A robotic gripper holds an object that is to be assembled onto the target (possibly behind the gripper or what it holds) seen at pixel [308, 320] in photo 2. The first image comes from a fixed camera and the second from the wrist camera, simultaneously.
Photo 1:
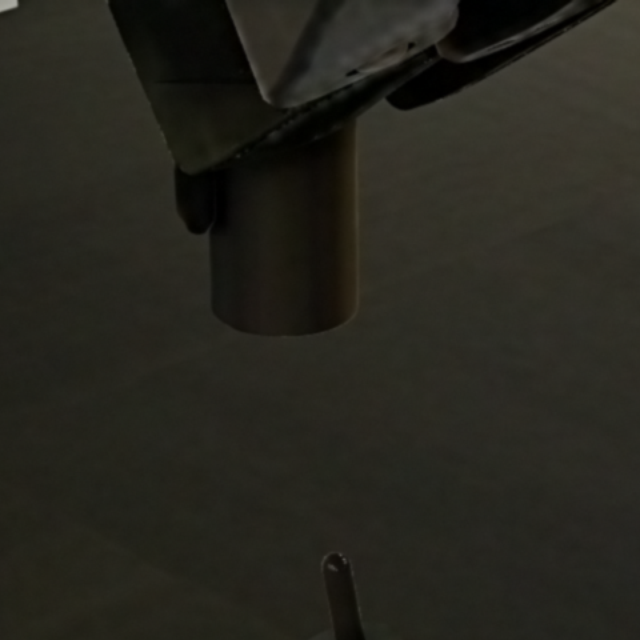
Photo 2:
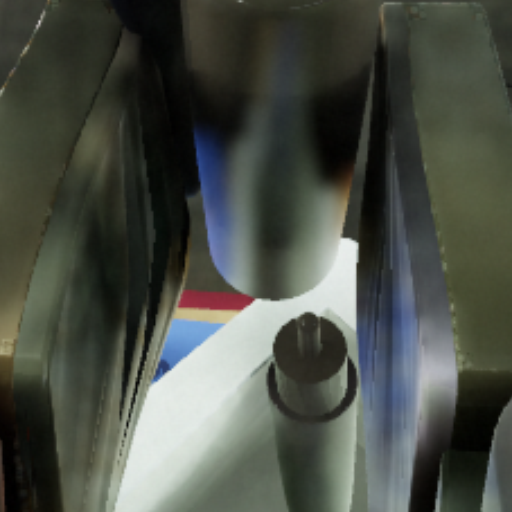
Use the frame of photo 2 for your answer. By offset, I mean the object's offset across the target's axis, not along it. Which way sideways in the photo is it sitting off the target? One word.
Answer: left

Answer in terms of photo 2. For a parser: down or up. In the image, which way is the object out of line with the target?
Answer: up
